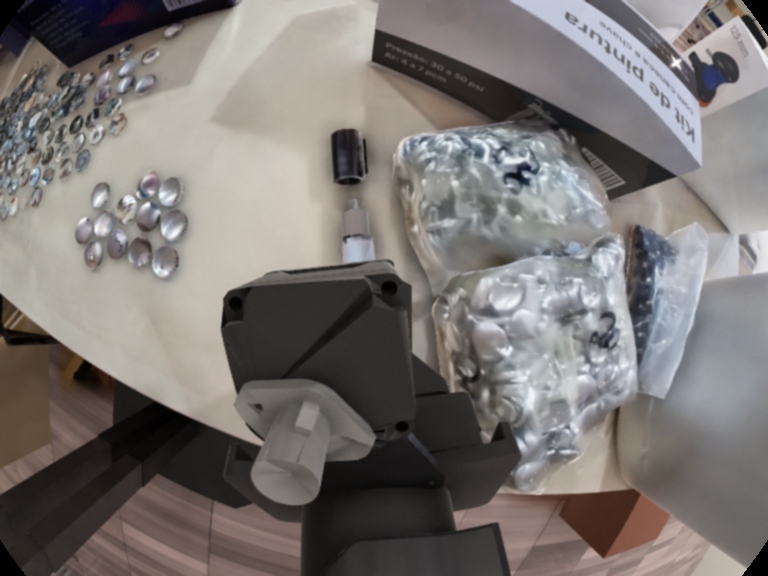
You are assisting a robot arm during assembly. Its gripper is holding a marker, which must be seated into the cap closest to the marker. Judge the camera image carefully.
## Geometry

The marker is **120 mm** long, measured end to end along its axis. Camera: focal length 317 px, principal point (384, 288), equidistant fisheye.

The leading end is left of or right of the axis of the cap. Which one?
right
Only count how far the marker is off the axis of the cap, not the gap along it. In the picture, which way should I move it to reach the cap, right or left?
left
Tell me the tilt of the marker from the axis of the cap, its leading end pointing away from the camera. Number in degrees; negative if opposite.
1
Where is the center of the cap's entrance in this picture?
(349, 181)
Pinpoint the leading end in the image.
(353, 198)
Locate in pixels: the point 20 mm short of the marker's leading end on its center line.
(355, 230)
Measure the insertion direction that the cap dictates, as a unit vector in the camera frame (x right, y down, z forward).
[-0.08, -1.00, 0.00]
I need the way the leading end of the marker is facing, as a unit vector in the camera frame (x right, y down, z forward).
[-0.10, -1.00, 0.01]
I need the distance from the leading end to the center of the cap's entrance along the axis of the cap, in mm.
11
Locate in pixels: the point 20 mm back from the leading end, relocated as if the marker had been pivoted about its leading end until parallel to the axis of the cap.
(355, 231)
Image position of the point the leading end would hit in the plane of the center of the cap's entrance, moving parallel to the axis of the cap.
(352, 182)
